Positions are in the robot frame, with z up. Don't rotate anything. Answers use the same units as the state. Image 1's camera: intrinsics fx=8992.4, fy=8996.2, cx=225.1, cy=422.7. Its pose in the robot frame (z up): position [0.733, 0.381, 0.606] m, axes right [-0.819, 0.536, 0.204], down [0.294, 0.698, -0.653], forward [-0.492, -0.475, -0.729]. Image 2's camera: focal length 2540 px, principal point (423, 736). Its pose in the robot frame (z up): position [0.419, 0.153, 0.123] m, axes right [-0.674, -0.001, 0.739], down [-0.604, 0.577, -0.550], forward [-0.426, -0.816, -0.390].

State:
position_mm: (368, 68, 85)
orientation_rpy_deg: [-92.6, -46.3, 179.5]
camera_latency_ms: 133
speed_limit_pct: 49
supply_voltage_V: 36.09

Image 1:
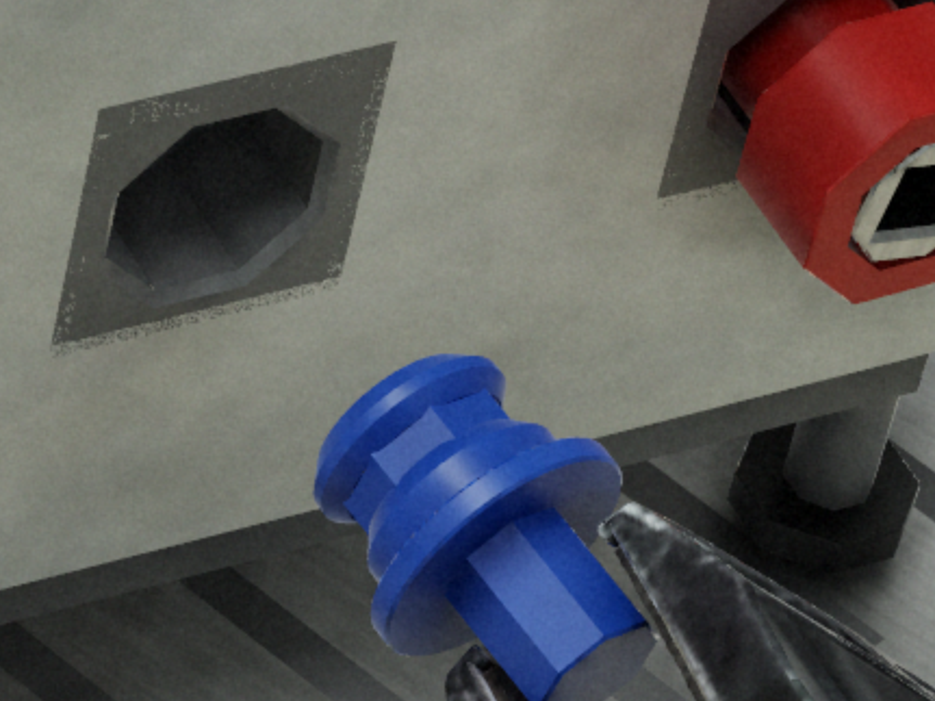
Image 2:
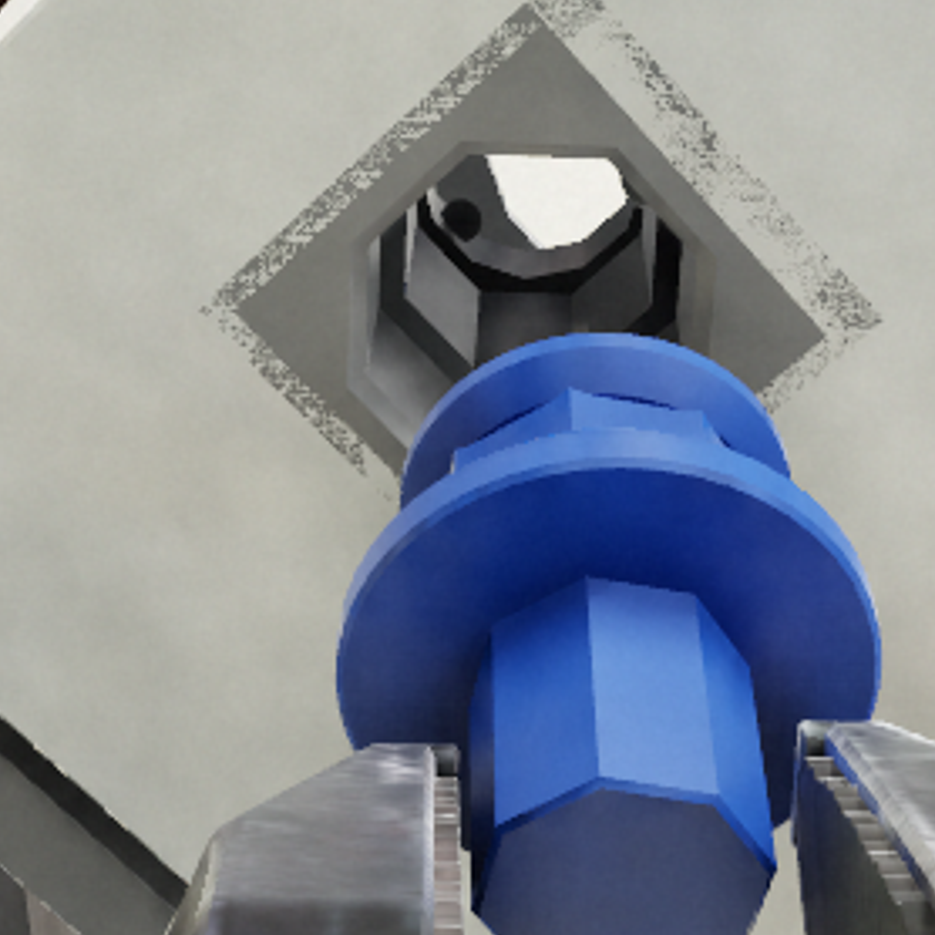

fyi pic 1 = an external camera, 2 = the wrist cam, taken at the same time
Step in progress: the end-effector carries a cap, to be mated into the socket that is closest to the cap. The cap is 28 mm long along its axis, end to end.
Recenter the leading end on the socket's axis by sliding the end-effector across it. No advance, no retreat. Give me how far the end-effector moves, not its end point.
(0, 0, -4)
